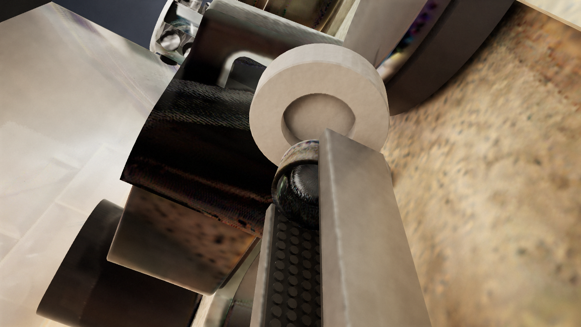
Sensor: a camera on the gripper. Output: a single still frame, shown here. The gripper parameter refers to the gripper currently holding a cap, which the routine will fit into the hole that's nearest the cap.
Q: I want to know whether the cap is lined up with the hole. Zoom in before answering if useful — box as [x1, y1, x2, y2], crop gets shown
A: [260, 60, 450, 250]
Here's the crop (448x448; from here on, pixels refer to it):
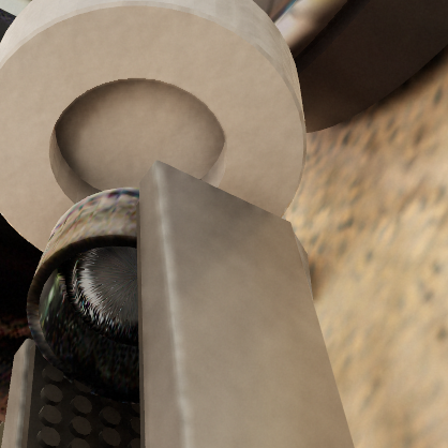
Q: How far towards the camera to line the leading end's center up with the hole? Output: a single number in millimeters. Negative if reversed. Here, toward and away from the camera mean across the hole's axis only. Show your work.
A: Leading end at (142, 267), hole at (137, 156)
Gap along the axis ≈ 29.0 mm
Pushed straight in, it lands at (150, 159)
Its miss has a component of 1.8 px away from the camera
Scale that way ≈ 4.84 px/mm
Offset = 1.8 / 4.84 = 0.4 mm
=> 0.4
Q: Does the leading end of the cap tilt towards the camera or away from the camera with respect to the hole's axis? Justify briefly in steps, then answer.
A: If it were straight, the cap would be seen about 40° from end-on
It's seen about 37° from end-on
Its tail end leans 40 - 37 = 3° towards the camera, so its leading end points away from the camera
=> away
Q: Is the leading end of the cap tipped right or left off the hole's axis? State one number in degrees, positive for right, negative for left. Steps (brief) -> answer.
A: Leading end at (142, 267)
10 mm back along its center line: (131, 307)
If it were straight, that would be at (138, 312)
The difference has a component of 8.1 px left
At about 7.04 px/mm, that's 8.1 / 7.04 = 1.2 mm
Its tail end leans asin(1.2 / 10) = 7° that way, so its leading end points right
=> 7
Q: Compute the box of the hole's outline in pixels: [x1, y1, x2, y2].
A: [48, 78, 227, 226]
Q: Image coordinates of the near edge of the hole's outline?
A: (143, 77)
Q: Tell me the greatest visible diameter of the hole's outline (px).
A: 179
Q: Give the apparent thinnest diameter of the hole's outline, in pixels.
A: 148
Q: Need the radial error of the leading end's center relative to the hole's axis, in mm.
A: 2.3
